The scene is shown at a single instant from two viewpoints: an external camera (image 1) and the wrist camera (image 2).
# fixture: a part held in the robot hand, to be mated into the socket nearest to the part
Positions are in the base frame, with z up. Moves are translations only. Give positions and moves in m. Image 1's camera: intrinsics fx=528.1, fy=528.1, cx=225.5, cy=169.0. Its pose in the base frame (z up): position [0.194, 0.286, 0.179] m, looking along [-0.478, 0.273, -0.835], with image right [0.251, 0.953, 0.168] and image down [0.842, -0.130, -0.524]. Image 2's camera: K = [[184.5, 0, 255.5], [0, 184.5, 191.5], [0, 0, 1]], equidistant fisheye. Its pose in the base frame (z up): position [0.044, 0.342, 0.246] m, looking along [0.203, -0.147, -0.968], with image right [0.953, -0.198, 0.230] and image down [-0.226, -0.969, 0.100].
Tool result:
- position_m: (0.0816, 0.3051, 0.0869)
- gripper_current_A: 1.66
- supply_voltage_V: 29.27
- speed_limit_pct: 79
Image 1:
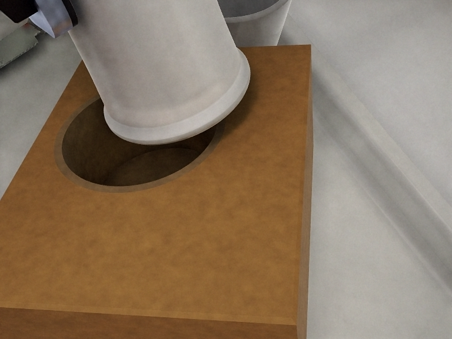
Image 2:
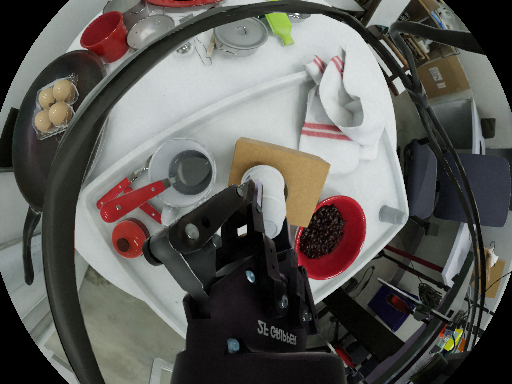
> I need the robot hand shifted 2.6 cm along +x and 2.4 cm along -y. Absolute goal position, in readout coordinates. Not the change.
(0.1076, 0.2811, 0.0869)
